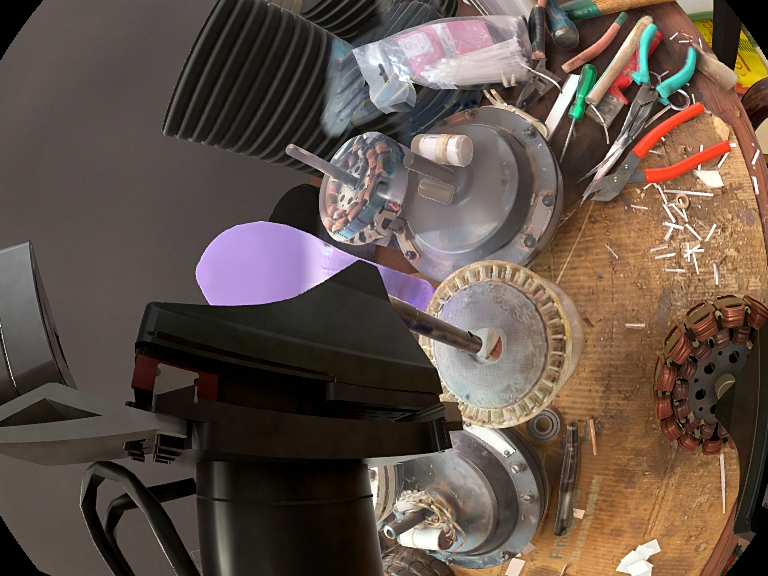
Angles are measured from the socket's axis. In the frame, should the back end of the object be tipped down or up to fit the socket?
down

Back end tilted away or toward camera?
away

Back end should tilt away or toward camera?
toward

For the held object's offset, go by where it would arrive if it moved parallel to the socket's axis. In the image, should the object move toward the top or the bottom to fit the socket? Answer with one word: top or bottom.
bottom

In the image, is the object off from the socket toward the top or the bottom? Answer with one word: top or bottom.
top

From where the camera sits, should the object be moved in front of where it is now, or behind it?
in front

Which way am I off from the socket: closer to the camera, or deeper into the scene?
Deeper into the scene.

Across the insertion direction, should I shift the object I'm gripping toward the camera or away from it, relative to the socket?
I should shift it toward the camera.
